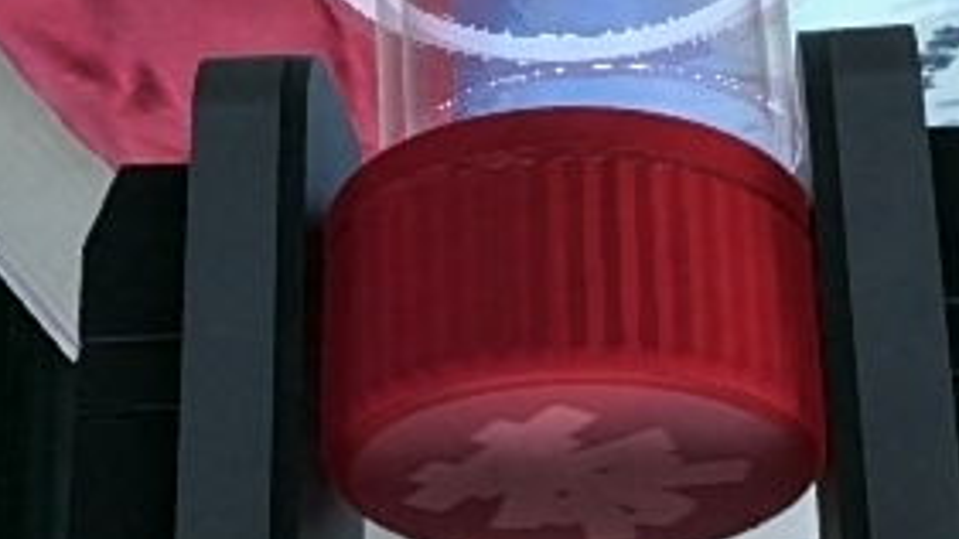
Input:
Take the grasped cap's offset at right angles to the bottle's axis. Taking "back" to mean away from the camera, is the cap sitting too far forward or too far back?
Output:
too far back

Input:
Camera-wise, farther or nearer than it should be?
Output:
Farther

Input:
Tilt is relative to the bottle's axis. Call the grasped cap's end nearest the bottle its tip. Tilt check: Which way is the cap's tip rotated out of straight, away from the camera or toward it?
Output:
The tip is rotated 5° away from the camera.

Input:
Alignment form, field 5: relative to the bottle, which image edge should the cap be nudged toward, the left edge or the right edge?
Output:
Right edge

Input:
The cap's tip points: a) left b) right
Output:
b

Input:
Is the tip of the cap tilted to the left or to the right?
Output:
The tip is tilted to the right.

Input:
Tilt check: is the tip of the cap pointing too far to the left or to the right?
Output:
right
